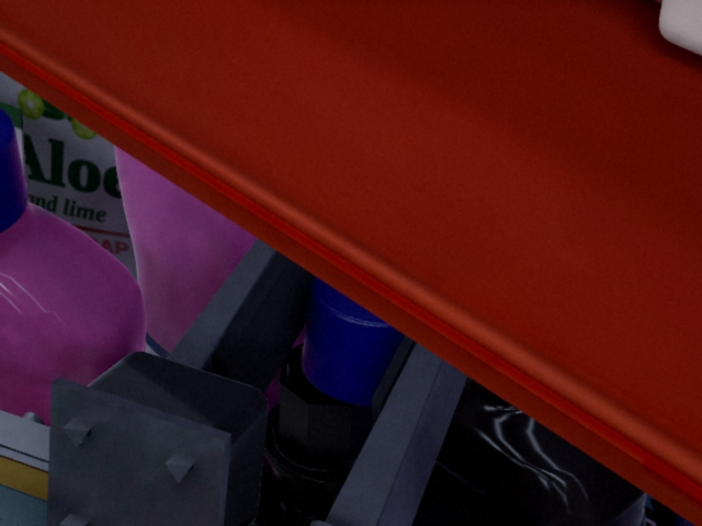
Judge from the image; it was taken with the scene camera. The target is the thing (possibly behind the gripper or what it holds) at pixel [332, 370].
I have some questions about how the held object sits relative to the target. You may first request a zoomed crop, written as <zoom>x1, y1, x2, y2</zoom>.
<zoom>250, 190, 580, 520</zoom>
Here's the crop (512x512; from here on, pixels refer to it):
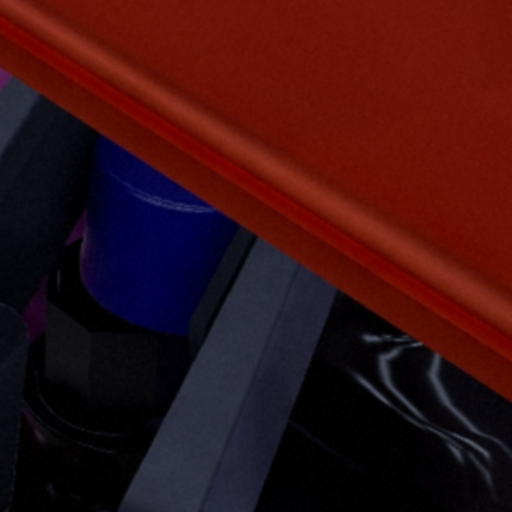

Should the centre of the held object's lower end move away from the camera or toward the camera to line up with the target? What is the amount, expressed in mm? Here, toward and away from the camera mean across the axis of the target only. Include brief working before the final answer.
Leading end at (186, 273), target at (128, 279)
Gap along the axis ≈ 4.2 mm
Pushed straight on, it lands at (185, 297)
Its miss has a component of 15.6 px toward the camera
Scale that way ≈ 4.89 px/mm
Offset = 15.6 / 4.89 = 3.2 mm
So: away, 3.2 mm

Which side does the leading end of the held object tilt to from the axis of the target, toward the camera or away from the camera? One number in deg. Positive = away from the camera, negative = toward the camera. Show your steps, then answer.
If it were straight, the held object would be seen about 49° from end-on
It's seen about 56° from end-on
Its top leans 56 - 49 = 7° away from the camera, so its leading end points toward the camera
So: -7
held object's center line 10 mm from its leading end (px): (193, 210)
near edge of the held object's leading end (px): (185, 336)
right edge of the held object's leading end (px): (293, 281)
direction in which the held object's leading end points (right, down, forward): [-0.08, 0.86, 0.50]
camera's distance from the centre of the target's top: 29.6 cm
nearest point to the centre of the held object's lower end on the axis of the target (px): (128, 255)
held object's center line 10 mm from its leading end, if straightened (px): (189, 215)
